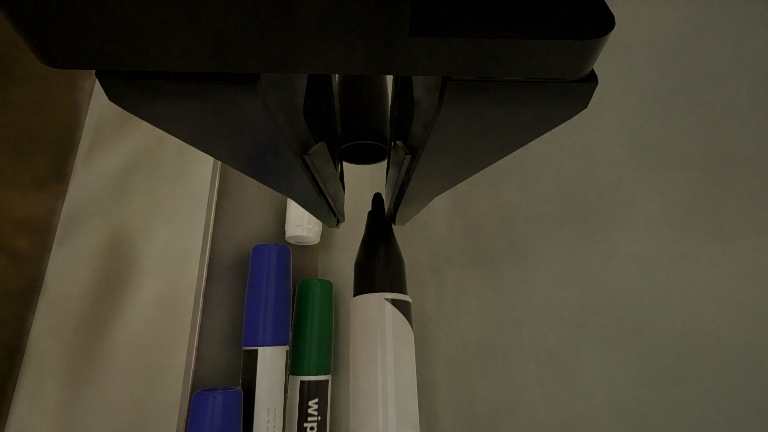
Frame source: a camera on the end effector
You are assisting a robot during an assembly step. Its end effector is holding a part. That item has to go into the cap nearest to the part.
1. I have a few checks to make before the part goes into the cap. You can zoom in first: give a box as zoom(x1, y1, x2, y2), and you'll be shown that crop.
zoom(270, 80, 470, 280)
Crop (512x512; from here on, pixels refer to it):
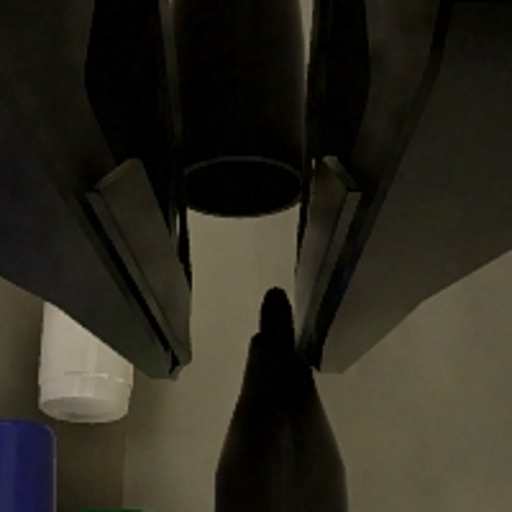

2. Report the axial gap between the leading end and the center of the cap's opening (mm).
11.9 mm

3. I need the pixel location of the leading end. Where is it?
(275, 286)

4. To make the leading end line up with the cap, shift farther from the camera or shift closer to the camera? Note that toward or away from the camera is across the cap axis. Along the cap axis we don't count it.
Closer

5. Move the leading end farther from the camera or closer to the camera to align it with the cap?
Closer

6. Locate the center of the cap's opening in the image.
(240, 188)

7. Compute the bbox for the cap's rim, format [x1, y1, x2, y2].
[179, 158, 301, 214]

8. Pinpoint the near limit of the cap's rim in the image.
(238, 158)

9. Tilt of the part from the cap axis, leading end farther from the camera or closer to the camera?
Farther

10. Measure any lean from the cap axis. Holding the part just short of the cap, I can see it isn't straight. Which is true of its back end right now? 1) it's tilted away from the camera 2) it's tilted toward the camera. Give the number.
2

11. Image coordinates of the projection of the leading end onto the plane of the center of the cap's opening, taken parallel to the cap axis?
(274, 199)

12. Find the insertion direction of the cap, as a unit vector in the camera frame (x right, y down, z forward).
[-0.02, -0.95, 0.31]

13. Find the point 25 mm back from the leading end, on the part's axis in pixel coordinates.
(281, 479)

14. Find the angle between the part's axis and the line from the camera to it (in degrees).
61.6 deg

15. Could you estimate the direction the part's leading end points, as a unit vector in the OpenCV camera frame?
[-0.03, -0.91, 0.42]
